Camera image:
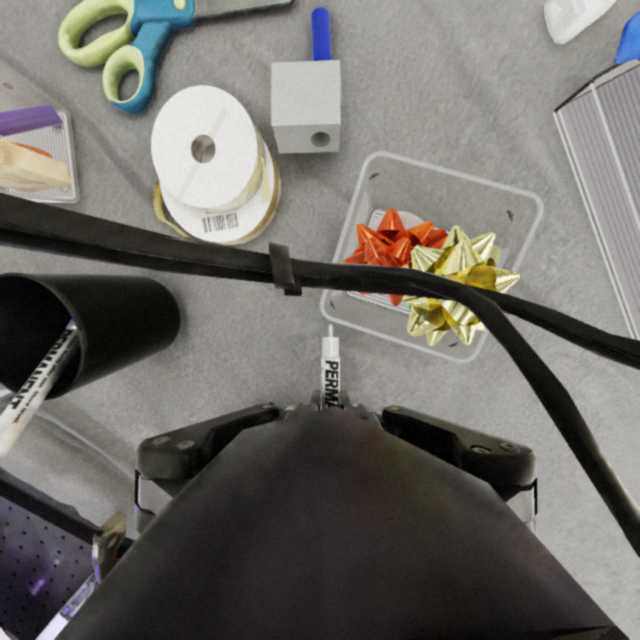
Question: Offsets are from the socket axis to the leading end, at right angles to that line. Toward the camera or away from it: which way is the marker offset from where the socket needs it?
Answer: Away
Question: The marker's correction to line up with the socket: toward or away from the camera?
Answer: Toward
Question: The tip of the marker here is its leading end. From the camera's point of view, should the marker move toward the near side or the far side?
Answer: Toward the near side.
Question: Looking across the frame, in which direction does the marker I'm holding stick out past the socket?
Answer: To the right.
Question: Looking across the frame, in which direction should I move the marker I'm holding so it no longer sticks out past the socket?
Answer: To the left.
